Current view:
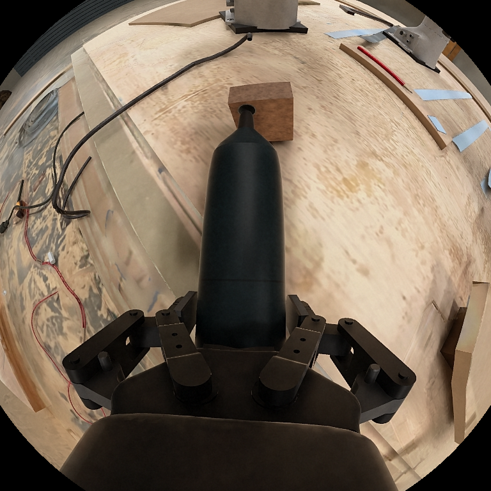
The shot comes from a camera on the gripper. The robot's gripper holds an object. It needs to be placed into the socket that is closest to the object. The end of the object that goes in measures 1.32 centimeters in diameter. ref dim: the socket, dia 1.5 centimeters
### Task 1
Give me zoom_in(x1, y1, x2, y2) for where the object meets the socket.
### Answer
zoom_in(200, 80, 300, 180)
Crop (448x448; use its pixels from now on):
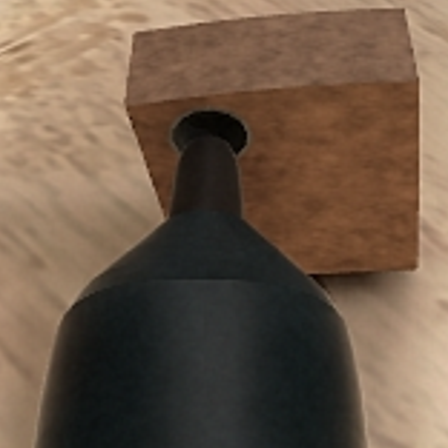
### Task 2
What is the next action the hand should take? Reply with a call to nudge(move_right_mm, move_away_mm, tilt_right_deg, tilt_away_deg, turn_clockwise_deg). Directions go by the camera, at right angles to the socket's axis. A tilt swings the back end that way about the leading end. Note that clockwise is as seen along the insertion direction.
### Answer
nudge(0.3, -1.7, 0, 4, 0)
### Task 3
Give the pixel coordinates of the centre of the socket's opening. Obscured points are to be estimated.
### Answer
x=209, y=137
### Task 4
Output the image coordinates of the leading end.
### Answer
x=208, y=153
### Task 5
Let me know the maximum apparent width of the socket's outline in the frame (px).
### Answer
75
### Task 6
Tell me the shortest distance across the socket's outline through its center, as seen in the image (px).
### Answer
51
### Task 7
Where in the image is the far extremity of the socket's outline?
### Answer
x=209, y=162
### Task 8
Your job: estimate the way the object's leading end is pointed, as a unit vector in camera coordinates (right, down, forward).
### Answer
[0.02, -0.97, 0.24]
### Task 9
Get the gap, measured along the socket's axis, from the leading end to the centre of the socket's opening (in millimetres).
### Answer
3
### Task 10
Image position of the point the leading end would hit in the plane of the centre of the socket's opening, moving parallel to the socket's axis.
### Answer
x=208, y=142
